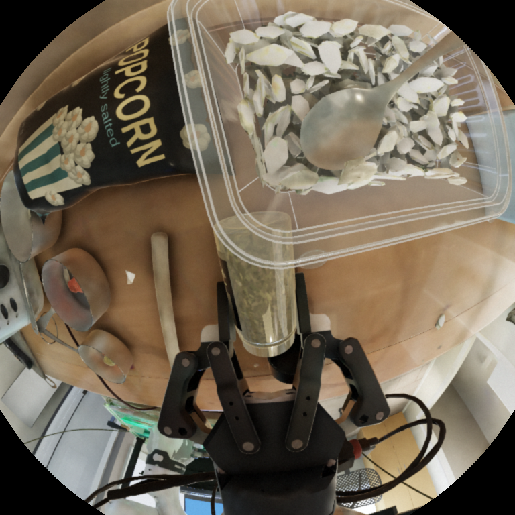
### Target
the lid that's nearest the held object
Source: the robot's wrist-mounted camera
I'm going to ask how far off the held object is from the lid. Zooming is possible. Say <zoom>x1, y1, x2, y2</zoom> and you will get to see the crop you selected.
<zoom>160, 230, 350, 420</zoom>
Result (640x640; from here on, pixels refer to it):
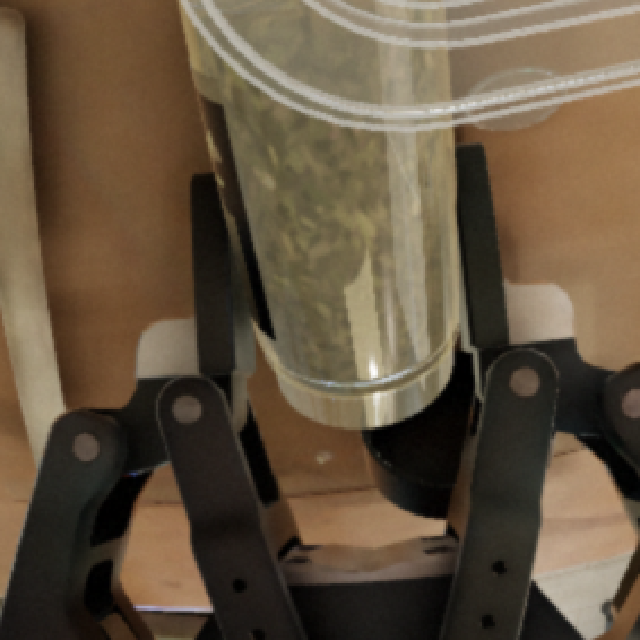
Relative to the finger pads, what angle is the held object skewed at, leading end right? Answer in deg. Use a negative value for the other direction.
1
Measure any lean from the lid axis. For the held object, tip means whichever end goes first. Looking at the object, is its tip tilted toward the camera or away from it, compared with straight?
away
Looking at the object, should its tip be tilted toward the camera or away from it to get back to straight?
toward
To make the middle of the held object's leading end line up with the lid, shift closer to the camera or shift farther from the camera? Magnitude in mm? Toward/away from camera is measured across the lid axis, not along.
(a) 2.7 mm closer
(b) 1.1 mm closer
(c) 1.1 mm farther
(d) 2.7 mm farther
a
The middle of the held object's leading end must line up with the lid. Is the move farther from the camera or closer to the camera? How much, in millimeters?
2.7 mm closer
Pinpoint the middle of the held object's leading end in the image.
[364, 361]
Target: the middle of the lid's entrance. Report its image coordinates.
[459, 412]
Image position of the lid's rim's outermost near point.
[469, 484]
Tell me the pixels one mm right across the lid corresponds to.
4.4
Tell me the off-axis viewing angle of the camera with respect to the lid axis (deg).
44
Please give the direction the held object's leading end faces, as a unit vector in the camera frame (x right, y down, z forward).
[0.13, 0.91, 0.39]
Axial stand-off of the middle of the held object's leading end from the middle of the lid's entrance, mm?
16.1 mm
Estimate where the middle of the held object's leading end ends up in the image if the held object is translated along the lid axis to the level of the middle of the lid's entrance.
[371, 412]
